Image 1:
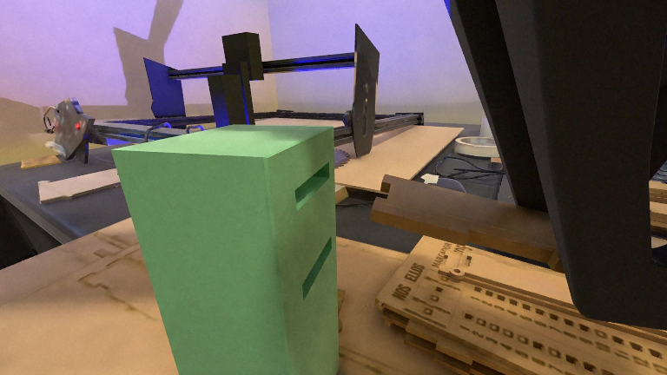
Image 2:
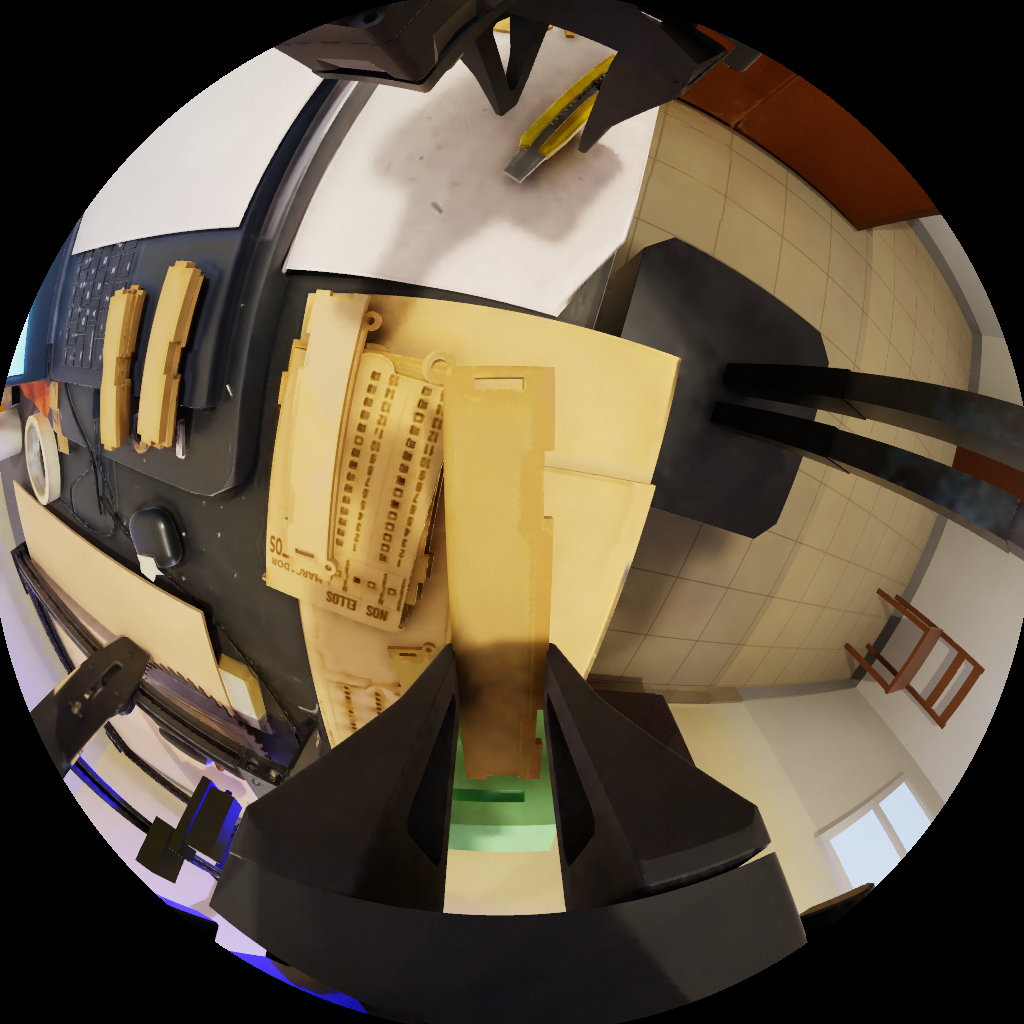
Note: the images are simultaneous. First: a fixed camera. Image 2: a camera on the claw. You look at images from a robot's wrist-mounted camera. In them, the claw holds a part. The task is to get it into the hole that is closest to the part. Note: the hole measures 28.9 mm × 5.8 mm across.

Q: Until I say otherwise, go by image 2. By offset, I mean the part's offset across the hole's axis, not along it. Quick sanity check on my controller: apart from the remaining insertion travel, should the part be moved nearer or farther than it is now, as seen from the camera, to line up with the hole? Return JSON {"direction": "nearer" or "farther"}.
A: {"direction": "farther"}
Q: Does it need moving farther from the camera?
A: Yes.
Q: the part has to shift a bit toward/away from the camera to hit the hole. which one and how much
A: away, 1.1 mm
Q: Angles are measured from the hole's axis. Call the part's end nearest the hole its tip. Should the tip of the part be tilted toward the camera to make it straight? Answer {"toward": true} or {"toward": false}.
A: {"toward": false}
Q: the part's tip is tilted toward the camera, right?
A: yes
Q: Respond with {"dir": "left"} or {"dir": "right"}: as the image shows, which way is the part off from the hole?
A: {"dir": "right"}
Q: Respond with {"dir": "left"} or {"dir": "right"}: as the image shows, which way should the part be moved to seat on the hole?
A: {"dir": "left"}
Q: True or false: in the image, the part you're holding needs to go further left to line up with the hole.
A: True
